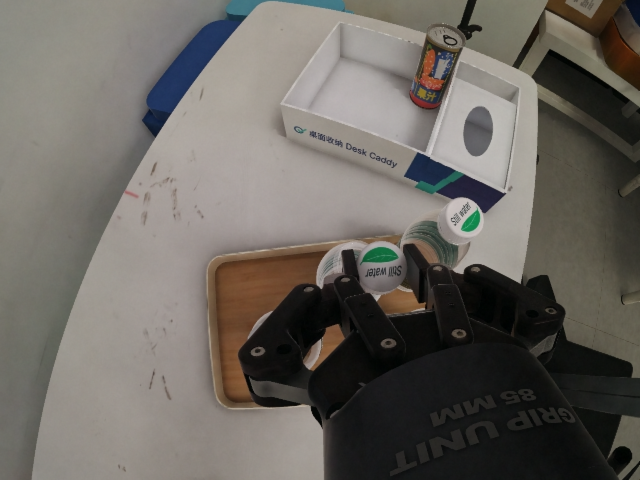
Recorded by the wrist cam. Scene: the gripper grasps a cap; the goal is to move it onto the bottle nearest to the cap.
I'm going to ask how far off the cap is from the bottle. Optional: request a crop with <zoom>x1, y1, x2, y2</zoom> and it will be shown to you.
<zoom>300, 200, 430, 330</zoom>
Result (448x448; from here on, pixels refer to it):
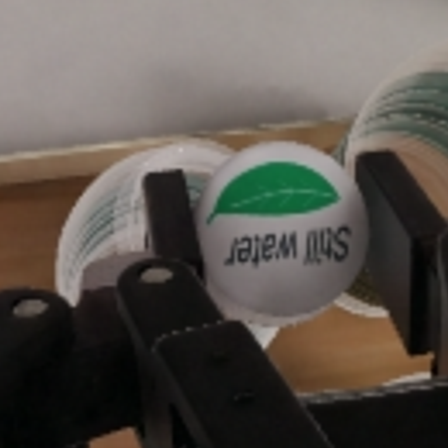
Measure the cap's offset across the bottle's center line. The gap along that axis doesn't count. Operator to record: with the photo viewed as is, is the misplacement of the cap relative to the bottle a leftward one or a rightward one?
Rightward
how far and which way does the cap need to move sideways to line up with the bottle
14 mm left
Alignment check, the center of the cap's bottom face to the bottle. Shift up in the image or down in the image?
Up
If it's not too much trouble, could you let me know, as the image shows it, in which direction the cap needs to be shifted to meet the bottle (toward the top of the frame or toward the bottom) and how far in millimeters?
Toward the top of the frame, 8 mm
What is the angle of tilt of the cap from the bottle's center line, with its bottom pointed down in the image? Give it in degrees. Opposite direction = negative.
-2
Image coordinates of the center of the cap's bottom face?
[272, 241]
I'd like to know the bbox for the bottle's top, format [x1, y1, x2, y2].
[131, 139, 263, 268]
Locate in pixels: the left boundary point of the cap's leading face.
[186, 243]
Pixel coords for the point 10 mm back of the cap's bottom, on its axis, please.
[279, 232]
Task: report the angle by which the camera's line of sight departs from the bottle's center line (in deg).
14 degrees
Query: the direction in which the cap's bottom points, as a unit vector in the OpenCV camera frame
[0.06, 0.25, 0.97]
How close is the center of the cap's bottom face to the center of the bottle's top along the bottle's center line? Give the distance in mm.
Can't tell exactly from nearly end-on: probably 0 to 12 mm. A look from the side would settle it.
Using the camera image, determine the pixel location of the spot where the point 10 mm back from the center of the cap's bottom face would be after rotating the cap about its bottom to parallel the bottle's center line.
[280, 230]
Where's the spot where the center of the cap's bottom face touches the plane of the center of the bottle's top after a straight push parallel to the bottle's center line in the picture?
[270, 244]
